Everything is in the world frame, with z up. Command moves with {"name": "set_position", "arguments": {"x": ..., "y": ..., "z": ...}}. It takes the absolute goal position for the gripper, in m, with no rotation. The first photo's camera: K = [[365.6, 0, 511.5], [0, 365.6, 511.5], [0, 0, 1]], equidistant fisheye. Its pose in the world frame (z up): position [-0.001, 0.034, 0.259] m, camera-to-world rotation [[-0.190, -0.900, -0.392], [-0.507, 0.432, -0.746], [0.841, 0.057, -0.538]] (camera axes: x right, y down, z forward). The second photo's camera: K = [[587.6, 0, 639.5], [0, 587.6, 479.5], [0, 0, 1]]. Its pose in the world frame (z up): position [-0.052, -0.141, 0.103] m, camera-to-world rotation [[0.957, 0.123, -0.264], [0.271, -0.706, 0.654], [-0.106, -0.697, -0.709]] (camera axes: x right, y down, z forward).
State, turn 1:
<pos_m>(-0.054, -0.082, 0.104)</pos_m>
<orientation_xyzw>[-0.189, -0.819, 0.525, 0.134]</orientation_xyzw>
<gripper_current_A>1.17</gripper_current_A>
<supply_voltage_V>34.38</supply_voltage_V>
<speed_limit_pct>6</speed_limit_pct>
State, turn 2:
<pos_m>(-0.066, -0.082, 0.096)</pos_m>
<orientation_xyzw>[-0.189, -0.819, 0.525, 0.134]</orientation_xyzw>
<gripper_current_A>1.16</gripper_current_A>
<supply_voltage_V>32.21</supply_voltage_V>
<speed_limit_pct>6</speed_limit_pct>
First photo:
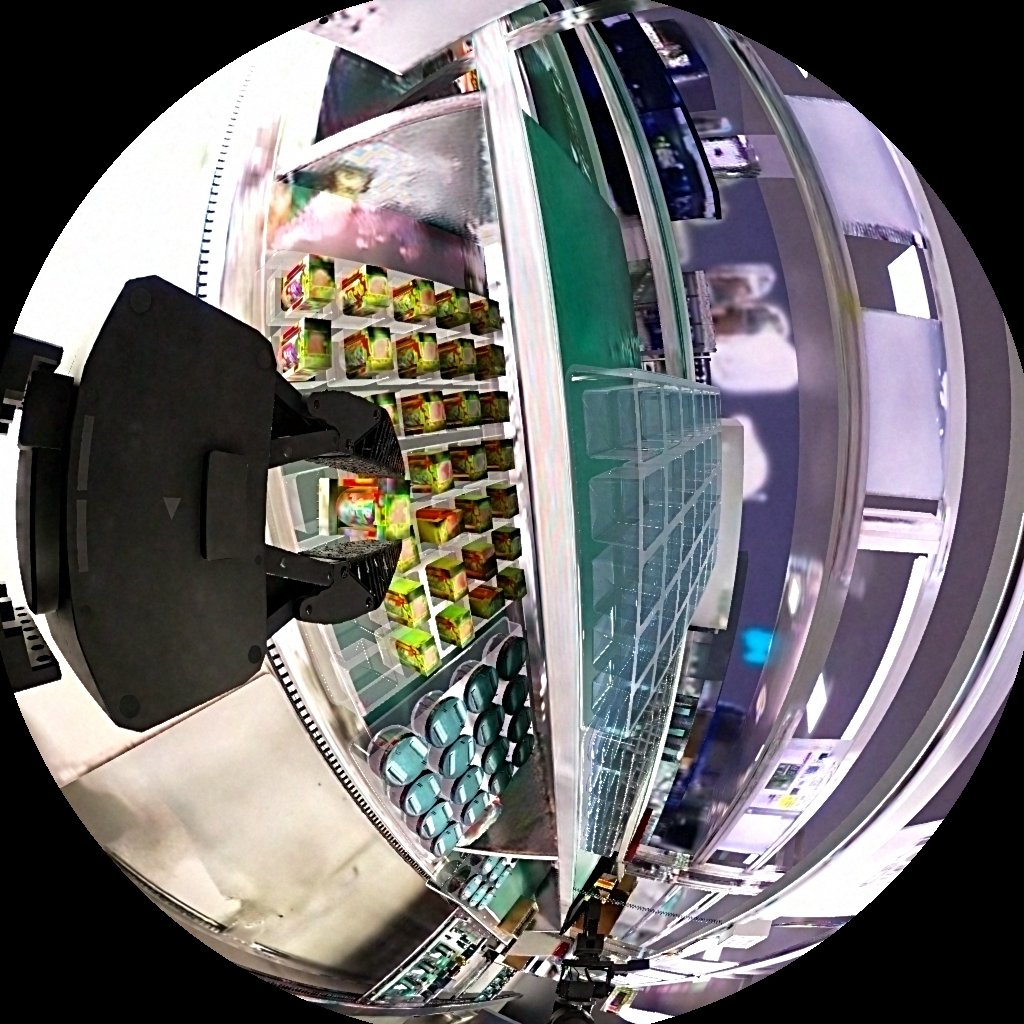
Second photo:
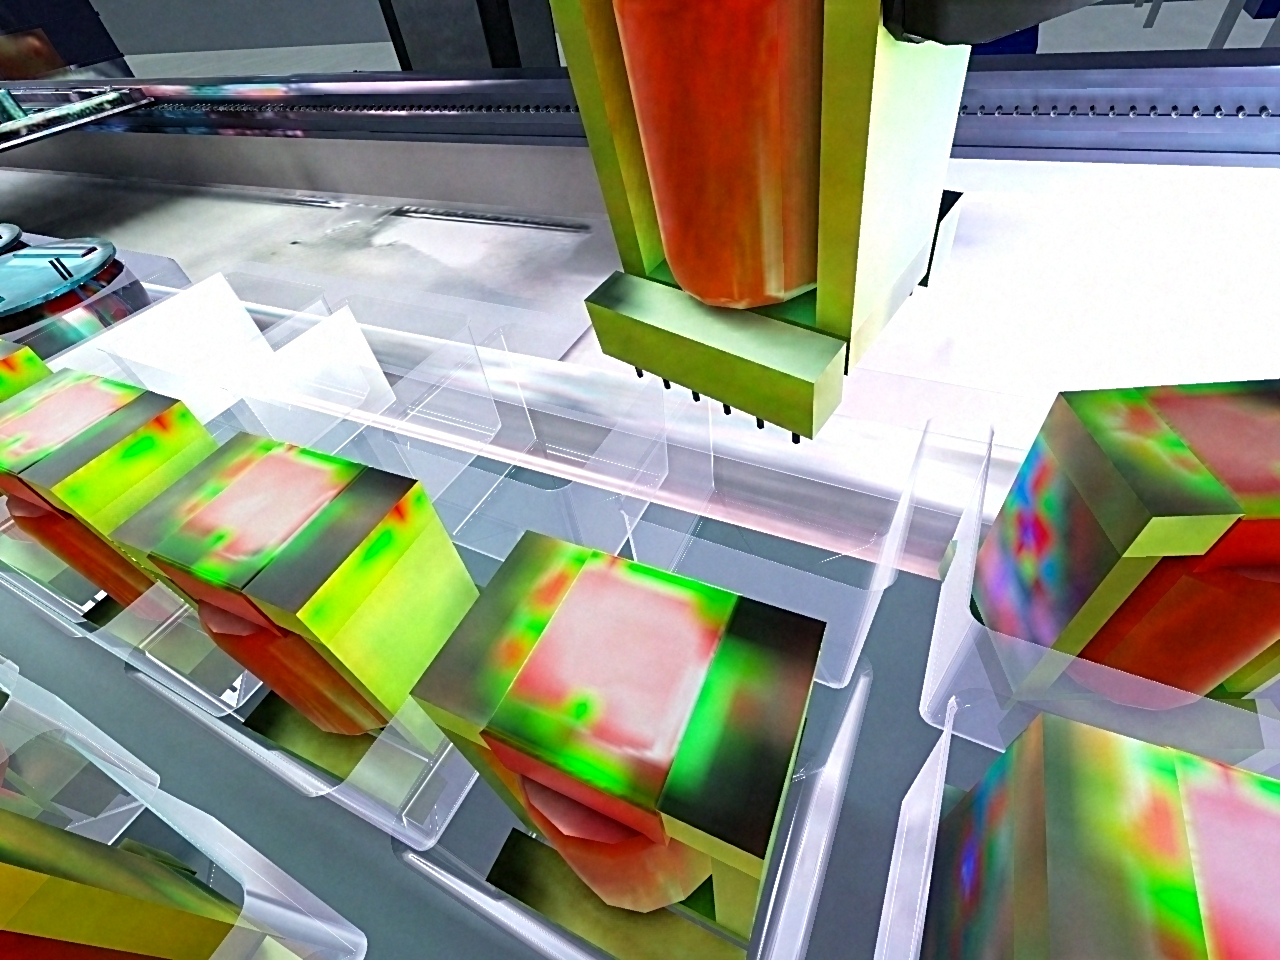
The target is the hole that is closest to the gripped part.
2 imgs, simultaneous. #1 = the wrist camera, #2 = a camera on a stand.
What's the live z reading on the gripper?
0.096 m
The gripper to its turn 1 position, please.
{"name": "set_position", "arguments": {"x": -0.054, "y": -0.082, "z": 0.104}}
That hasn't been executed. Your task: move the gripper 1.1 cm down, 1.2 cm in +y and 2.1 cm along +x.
{"name": "set_position", "arguments": {"x": -0.045, "y": -0.070, "z": 0.085}}
